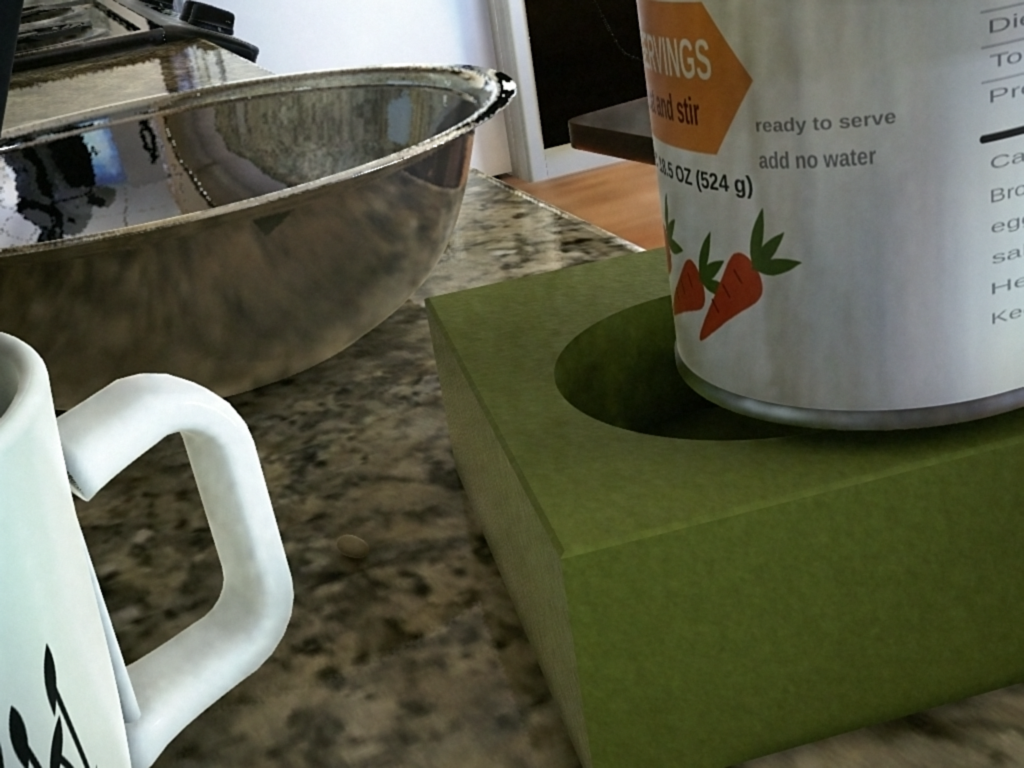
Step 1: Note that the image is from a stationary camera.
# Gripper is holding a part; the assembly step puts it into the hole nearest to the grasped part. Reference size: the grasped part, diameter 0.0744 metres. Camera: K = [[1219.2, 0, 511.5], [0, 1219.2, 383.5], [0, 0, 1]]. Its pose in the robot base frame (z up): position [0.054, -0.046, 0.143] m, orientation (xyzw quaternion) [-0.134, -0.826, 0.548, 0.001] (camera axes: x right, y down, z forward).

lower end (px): (879, 339)
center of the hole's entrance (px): (746, 350)
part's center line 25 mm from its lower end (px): (873, 208)
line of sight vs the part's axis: 67°
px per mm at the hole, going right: 5.2
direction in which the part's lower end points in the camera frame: [0.16, 0.91, 0.39]
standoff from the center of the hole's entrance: 3.5 mm
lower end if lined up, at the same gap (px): (745, 333)
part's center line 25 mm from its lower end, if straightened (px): (875, 208)
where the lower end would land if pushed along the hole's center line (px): (880, 357)
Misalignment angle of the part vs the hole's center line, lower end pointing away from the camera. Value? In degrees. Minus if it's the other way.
0
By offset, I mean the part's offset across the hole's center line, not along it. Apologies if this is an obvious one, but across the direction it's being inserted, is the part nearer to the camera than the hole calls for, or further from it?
nearer
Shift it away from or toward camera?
Away
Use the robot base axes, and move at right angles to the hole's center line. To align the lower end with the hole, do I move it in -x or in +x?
+x
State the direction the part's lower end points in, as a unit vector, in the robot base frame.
[-0.01, 0.01, -1.00]
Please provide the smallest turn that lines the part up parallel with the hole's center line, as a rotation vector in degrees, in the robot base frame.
[-1, -1, 0]
